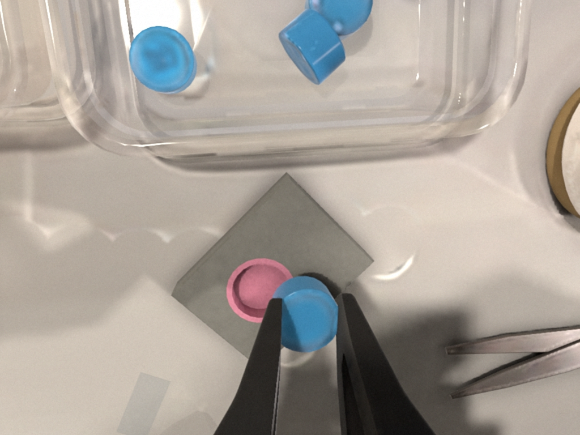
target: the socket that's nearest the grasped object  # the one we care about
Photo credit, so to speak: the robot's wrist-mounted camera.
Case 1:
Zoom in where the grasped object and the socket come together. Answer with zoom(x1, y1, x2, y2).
zoom(180, 140, 380, 340)
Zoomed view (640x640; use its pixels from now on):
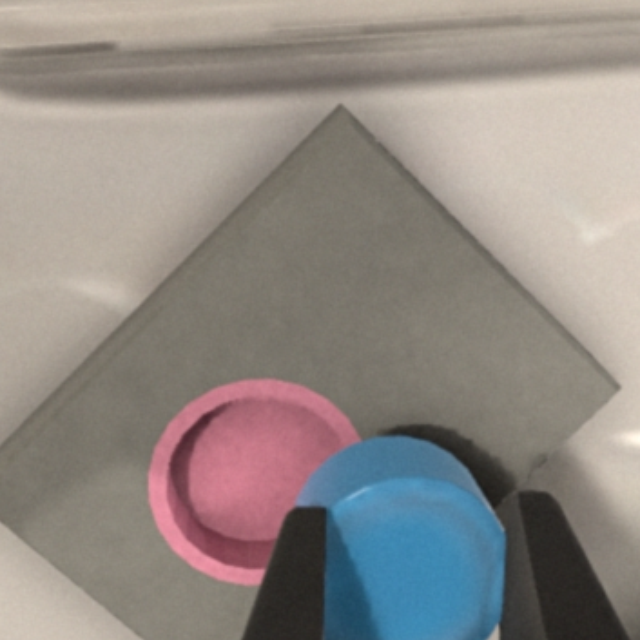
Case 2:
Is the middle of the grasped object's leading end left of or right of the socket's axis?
Right
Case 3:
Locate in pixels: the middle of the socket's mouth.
(259, 484)
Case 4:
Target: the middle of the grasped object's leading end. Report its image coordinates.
(387, 526)
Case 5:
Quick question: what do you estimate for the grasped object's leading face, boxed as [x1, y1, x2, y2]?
[289, 433, 484, 617]
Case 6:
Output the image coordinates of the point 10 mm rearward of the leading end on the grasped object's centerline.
(402, 574)
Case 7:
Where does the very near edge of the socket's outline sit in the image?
(243, 397)
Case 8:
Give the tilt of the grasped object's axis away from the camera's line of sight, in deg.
26°
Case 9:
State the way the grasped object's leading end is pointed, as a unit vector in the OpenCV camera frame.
[-0.11, -0.21, 0.97]
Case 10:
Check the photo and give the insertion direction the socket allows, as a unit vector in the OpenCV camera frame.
[-0.10, -0.22, 0.97]
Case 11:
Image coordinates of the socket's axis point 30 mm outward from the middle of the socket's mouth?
(268, 627)
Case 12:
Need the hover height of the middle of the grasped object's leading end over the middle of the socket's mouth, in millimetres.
15 mm
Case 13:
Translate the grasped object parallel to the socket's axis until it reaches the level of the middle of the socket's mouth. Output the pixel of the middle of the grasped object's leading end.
(370, 465)
